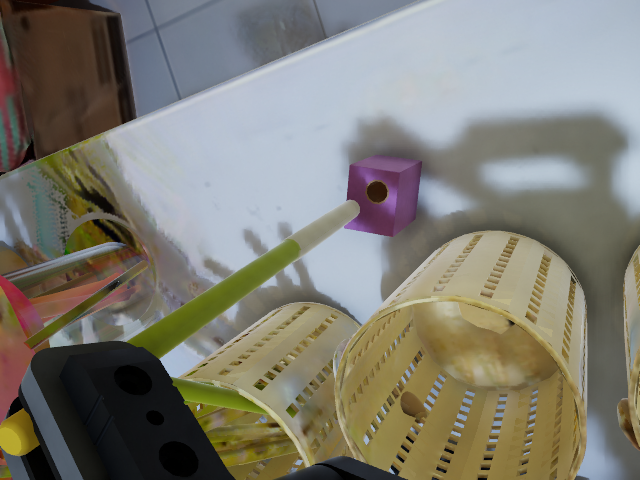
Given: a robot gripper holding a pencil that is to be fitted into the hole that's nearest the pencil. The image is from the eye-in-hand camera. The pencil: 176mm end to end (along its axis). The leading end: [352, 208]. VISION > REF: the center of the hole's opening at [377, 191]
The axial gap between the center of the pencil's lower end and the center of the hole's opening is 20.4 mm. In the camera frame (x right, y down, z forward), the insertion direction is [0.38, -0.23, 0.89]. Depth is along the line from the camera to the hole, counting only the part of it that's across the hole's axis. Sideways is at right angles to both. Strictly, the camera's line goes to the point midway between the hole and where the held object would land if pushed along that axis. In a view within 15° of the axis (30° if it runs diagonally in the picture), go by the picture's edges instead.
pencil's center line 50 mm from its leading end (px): [304, 240]
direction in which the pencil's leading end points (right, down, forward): [0.36, -0.26, 0.90]
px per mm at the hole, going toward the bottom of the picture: 2.4
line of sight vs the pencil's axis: 22.2°
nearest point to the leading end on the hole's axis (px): [361, 200]
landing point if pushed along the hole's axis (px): [368, 198]

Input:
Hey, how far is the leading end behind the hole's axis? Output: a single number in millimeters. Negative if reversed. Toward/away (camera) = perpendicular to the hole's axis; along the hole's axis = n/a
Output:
4.8

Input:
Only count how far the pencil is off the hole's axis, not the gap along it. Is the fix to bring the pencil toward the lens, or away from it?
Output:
Toward the lens, 4.8 mm.

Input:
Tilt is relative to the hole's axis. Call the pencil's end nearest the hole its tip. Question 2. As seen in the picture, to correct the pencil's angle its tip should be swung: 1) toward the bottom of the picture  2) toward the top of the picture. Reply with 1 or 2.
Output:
1

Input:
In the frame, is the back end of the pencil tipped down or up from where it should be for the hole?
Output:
down

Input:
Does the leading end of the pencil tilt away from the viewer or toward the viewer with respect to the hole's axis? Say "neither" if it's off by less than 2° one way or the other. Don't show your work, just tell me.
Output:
neither
